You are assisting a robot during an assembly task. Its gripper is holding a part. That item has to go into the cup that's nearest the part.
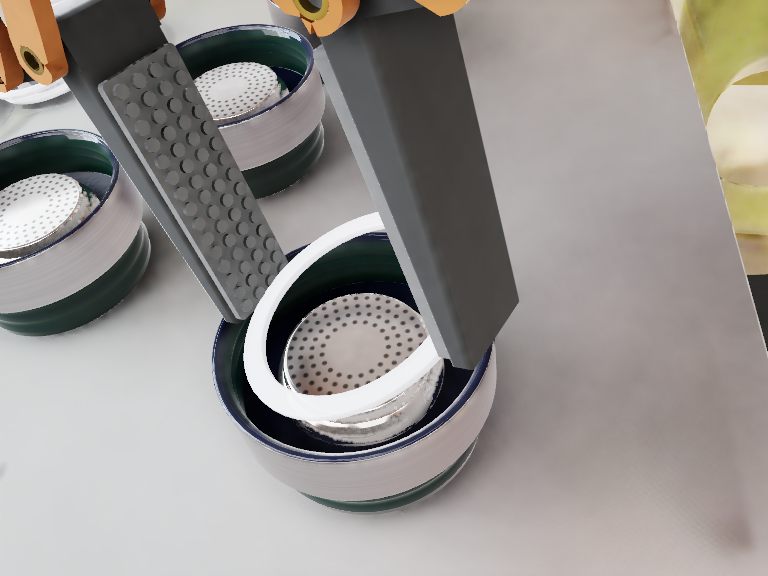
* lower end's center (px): (356, 307)
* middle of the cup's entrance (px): (350, 331)
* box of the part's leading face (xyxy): [247, 213, 478, 421]
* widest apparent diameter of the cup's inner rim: 271 px
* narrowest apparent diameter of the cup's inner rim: 211 px
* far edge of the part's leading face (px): (338, 232)
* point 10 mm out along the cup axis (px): (342, 305)
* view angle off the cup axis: 39.2°
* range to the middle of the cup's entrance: 17.0 cm
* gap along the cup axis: 9.9 mm
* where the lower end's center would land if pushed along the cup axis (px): (363, 333)
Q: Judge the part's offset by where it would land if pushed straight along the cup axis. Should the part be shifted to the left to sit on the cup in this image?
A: Yes
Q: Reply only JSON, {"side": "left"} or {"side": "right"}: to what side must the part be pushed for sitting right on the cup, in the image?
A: {"side": "left"}
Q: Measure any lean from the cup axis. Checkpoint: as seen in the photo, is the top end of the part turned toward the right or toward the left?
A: left
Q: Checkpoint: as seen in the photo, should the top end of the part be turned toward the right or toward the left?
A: right
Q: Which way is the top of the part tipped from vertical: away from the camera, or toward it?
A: away
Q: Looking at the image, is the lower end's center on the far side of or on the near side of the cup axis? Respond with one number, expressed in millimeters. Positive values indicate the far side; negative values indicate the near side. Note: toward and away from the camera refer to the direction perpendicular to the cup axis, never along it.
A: -1.8
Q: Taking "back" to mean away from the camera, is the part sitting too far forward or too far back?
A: too far forward
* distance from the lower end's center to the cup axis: 3.5 mm
